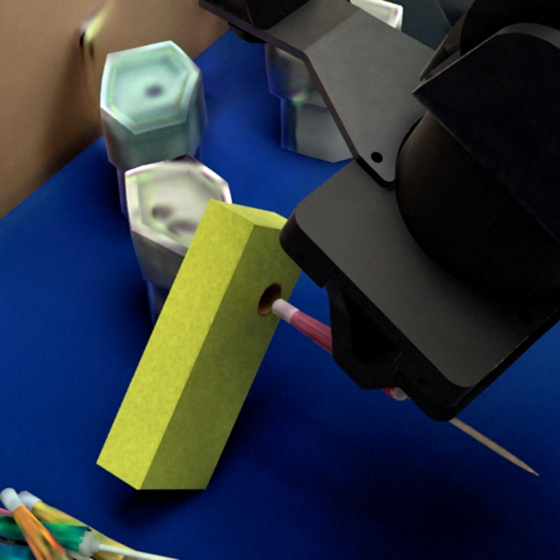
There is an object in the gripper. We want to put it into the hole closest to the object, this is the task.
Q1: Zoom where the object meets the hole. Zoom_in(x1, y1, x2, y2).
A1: zoom_in(260, 240, 360, 340)
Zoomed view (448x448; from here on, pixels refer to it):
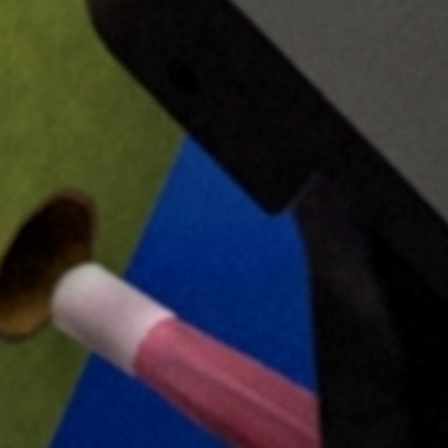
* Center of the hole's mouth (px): (42, 265)
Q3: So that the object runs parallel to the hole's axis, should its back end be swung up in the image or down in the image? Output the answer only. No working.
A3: Up
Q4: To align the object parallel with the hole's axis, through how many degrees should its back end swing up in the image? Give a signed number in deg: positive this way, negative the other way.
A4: 4
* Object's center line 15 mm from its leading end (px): (228, 395)
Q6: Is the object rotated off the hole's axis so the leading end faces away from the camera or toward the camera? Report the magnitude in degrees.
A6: 4° toward
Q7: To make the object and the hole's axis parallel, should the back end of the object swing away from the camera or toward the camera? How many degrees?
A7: 4° toward
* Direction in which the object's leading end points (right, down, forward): [-0.76, -0.49, 0.44]
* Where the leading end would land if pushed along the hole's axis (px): (47, 278)
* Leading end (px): (65, 288)
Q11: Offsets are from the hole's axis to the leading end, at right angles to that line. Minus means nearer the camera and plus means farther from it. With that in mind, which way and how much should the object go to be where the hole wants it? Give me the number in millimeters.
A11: -2 mm
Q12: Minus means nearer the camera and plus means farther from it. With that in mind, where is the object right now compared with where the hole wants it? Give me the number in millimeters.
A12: +2 mm
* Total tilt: 5°
